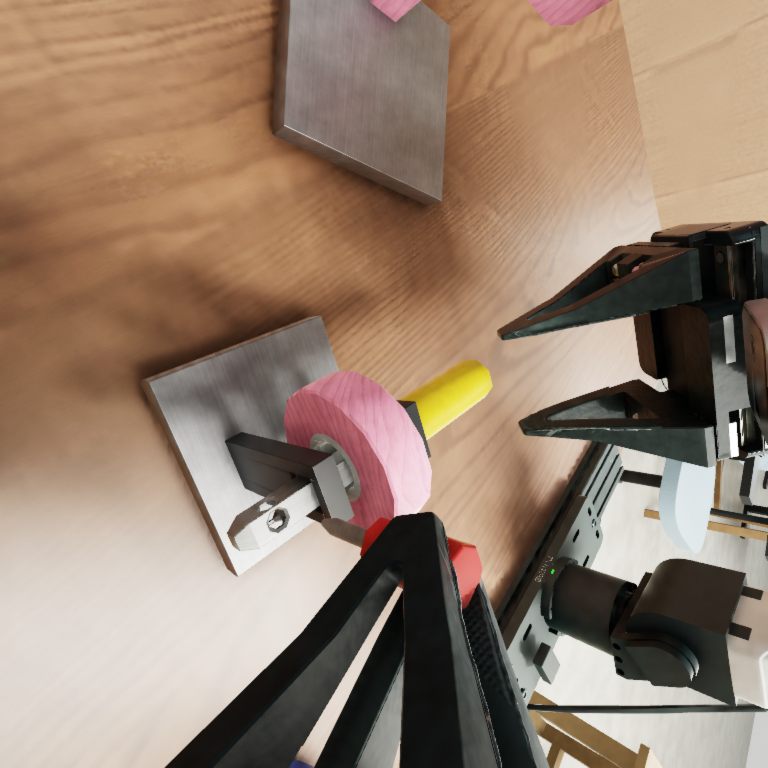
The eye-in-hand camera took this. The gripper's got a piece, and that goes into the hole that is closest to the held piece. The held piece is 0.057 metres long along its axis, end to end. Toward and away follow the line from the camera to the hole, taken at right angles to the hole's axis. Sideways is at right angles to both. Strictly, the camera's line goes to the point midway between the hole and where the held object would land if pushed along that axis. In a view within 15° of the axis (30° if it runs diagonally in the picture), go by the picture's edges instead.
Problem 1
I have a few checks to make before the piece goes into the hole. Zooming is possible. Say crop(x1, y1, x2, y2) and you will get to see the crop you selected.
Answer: crop(230, 410, 420, 600)
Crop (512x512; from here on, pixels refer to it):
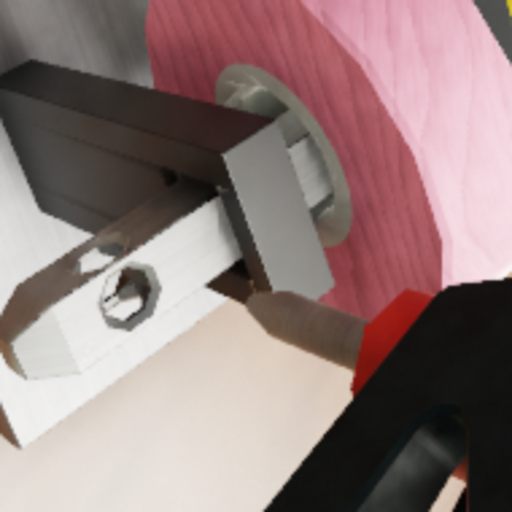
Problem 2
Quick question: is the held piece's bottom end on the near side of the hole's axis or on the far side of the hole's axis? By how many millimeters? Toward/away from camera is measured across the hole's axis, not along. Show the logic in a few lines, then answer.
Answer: Leading end at x=253, y=303, hole at x=130, y=295
Gap along the axis ≈ 24.3 mm
Pushed straight in, it lands at x=153, y=257
Its miss has a component of 3.3 px to the far side
Scale that way ≈ 6.16 px/mm
Offset = 3.3 / 6.16 = 0.5 mm
Final answer: 0.5 mm to the far side
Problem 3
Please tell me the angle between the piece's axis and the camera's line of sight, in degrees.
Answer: 39
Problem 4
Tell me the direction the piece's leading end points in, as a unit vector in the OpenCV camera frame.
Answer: [-0.68, 0.00, 0.73]
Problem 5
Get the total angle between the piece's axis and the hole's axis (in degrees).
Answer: 2
